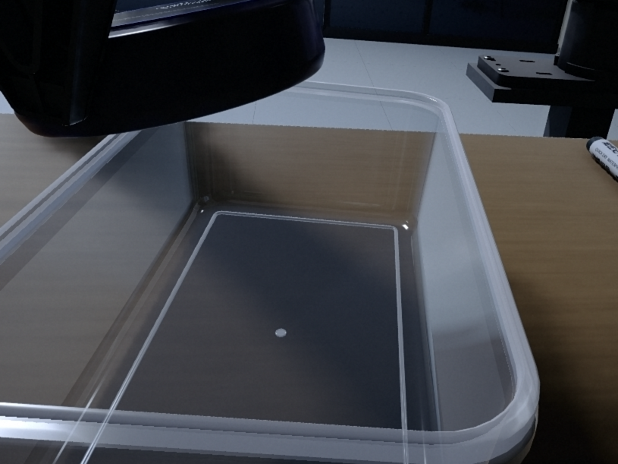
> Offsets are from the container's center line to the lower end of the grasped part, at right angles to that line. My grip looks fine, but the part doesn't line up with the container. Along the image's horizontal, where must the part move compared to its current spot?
To the right of it.
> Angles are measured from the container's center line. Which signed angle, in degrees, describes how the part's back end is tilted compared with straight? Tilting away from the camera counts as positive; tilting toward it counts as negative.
+7°
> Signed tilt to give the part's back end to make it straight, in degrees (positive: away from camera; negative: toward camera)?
-7°
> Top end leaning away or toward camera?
away
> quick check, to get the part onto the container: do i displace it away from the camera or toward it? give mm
away from the camera, 7.2 mm
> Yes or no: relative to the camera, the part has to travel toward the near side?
No
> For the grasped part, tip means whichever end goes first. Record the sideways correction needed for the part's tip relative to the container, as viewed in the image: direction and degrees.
Left, 14°
